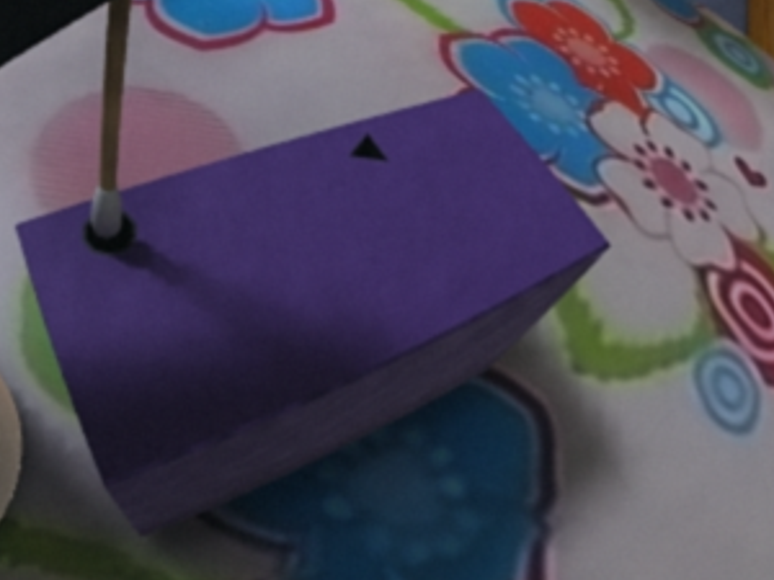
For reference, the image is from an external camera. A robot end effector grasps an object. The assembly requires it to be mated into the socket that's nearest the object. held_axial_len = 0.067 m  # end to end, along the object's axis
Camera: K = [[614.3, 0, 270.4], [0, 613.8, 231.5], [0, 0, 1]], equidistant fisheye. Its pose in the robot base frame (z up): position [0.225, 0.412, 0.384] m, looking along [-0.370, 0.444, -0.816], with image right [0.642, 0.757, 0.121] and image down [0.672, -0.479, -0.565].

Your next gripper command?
Tilt the object's upper end 7 degrees left and 3 degrees closer to the camera, pivoting on its bottom. Then slide it straight in.
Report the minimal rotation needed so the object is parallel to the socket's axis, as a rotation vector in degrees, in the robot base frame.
[7, 0, 0]
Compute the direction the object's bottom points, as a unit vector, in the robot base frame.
[-0.01, -0.13, -0.99]
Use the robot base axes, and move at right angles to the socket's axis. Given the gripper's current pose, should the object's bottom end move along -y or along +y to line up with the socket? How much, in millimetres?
+y, 0.7 mm
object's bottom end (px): [106, 233]
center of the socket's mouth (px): [109, 231]
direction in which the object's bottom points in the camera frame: [-0.22, 0.62, 0.75]
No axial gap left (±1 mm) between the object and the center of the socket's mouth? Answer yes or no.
yes
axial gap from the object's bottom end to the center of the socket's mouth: 0.5 mm
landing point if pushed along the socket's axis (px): [106, 236]
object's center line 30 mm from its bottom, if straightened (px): [79, 55]
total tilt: 7 degrees
